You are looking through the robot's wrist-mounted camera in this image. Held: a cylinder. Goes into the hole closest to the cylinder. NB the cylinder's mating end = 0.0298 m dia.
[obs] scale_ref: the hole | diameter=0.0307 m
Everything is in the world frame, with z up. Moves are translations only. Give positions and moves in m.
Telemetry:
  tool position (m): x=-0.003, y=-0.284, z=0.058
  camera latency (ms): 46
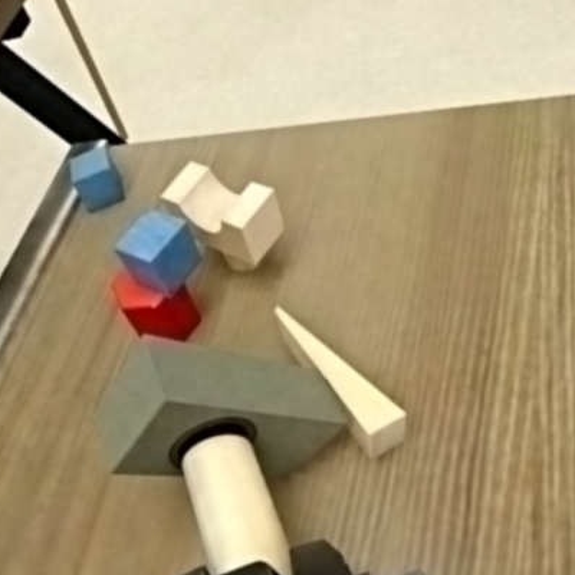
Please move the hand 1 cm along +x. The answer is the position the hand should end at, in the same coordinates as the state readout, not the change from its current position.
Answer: x=0.007, y=-0.284, z=0.058
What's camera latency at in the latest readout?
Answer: 46 ms
